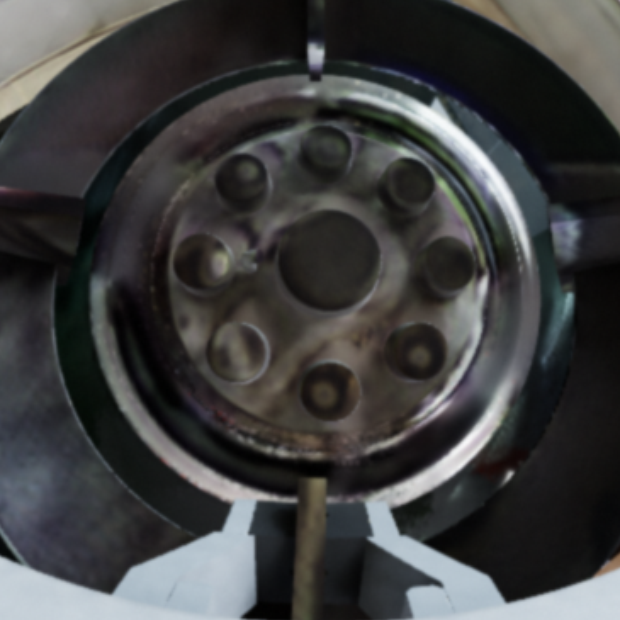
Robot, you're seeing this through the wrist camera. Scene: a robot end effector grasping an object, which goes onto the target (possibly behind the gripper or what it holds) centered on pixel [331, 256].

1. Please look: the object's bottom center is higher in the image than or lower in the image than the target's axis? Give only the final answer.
lower
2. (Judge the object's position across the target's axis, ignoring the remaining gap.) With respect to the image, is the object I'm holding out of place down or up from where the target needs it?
down
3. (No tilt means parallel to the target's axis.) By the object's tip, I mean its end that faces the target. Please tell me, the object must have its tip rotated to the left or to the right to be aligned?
To the left.
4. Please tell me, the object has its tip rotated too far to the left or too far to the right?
Too far to the right.
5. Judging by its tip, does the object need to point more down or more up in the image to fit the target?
up
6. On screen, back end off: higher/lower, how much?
Higher, 8°
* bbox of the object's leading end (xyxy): [40, 62, 587, 605]
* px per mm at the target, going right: 2.5
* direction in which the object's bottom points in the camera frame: [0.05, 0.28, 0.96]
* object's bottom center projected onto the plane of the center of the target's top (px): [312, 287]
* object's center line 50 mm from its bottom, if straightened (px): [329, 235]
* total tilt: 8°
